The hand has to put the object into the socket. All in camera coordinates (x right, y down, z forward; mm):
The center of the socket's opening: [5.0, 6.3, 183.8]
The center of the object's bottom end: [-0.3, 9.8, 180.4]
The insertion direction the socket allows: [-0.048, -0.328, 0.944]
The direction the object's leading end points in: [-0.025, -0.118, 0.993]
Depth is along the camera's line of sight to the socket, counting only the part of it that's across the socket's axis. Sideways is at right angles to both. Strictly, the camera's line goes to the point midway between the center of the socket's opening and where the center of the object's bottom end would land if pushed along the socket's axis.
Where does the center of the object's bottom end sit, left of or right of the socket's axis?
left
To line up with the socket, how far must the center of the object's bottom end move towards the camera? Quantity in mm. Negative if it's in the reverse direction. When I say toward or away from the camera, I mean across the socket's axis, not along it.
1.3
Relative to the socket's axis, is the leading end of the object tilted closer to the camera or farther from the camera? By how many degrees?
12° farther
